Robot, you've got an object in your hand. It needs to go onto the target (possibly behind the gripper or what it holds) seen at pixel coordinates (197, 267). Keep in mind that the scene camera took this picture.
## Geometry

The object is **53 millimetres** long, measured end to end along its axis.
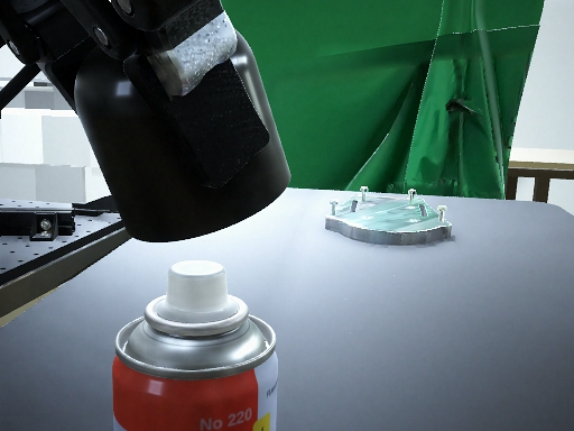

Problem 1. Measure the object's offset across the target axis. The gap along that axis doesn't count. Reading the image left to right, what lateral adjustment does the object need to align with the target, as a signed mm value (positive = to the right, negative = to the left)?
-3.2 mm
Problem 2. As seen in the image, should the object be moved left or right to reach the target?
Left
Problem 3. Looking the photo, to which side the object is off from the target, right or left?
Right
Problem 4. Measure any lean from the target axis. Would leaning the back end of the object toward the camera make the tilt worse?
Yes
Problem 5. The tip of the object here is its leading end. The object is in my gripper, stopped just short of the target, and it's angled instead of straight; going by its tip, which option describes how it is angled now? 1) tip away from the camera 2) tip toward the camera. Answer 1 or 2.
1
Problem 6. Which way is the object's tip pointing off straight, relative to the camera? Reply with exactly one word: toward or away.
away
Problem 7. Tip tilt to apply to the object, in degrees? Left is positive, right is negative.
+19°
